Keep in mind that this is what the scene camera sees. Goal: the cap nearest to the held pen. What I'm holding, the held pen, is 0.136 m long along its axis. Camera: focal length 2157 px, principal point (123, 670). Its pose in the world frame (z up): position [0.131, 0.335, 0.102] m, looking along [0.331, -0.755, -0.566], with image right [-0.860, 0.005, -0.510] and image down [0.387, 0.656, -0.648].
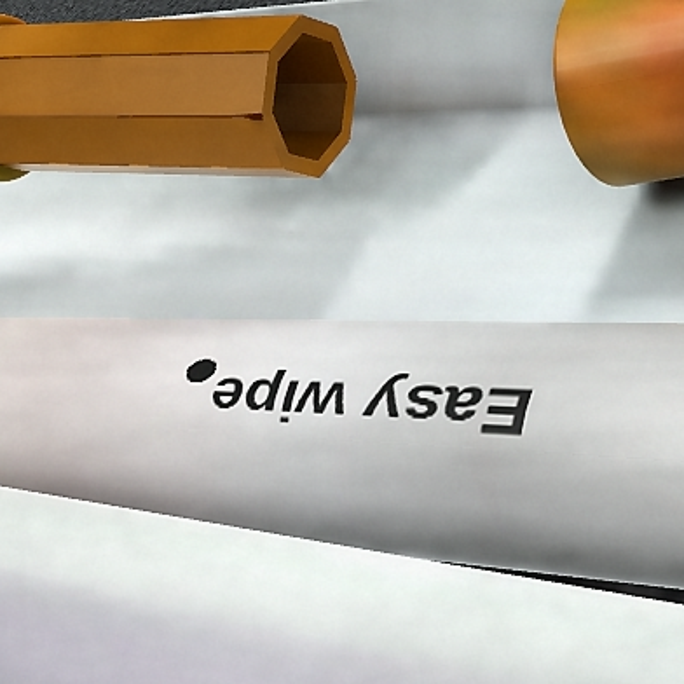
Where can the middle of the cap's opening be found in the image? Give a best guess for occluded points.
(606, 81)
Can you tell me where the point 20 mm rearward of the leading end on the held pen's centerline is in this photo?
(134, 98)
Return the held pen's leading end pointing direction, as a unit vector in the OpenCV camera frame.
[0.75, 0.17, -0.64]
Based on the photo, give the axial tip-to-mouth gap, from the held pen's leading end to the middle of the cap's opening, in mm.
27
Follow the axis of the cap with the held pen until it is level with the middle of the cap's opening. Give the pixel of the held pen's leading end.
(587, 40)
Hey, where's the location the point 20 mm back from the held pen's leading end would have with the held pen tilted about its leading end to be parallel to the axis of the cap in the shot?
(138, 132)
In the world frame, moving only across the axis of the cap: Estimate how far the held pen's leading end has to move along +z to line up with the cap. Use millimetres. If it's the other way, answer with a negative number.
-4
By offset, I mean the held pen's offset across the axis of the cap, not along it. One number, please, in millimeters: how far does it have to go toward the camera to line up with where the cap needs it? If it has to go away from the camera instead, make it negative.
-2 mm
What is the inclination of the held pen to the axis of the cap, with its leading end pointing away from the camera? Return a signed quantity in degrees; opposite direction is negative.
0
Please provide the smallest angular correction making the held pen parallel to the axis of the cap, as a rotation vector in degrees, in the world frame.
[4, 6, 5]
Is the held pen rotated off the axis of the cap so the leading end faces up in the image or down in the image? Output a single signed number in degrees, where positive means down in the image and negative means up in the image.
9
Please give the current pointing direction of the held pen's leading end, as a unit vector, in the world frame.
[-0.79, 0.60, -0.13]
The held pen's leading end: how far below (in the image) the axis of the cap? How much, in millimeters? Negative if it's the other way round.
-3
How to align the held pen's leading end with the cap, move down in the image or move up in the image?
down
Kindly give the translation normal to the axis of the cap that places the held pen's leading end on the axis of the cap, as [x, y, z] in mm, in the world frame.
[0.0, 0.0, -3.9]
